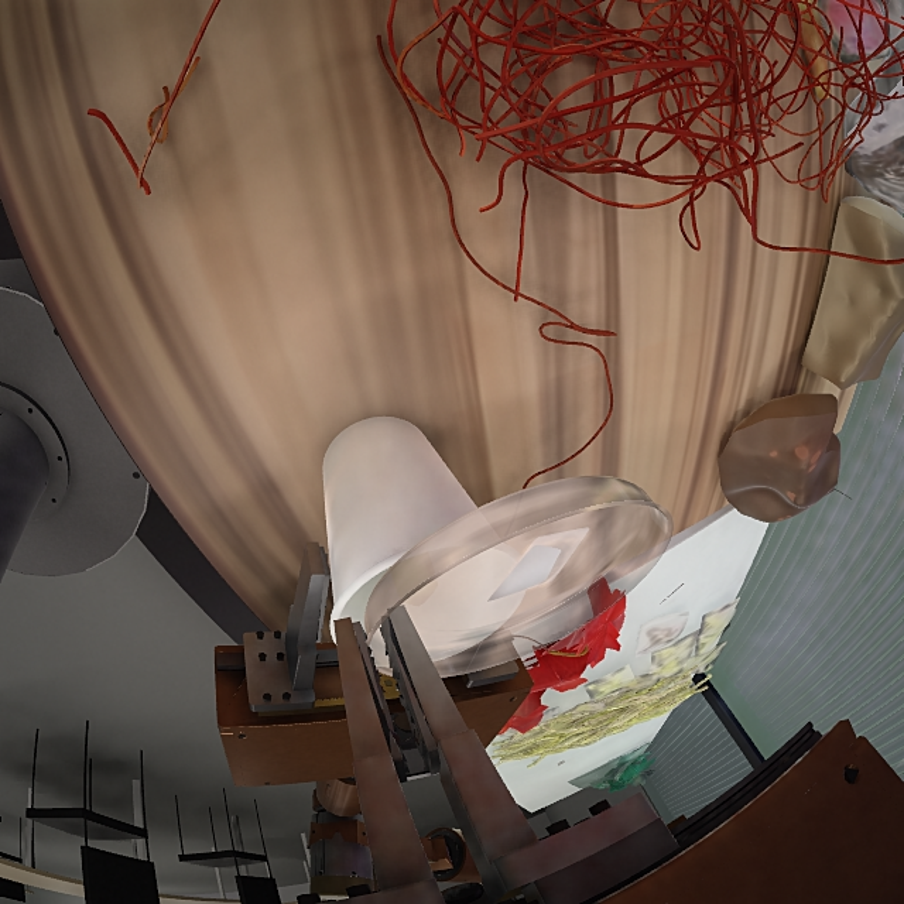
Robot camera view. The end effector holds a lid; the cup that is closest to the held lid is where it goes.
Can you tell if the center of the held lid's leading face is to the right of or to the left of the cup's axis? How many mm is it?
right, 26.9 mm
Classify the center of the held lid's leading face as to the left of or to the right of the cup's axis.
right
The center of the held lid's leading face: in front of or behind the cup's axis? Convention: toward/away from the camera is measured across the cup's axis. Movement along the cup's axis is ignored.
in front
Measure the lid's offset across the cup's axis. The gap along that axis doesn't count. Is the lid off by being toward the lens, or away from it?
Toward the lens, 22.2 mm.
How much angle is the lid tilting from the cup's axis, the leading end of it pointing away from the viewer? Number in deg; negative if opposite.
-9
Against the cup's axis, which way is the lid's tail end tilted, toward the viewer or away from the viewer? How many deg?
away, 9 deg
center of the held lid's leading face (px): [514, 577]
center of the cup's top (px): [434, 614]
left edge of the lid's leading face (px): [373, 633]
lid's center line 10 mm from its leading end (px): [528, 607]
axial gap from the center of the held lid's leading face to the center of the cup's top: 14.1 mm
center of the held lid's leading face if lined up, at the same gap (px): [448, 648]
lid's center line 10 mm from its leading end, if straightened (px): [529, 604]
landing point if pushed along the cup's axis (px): [494, 543]
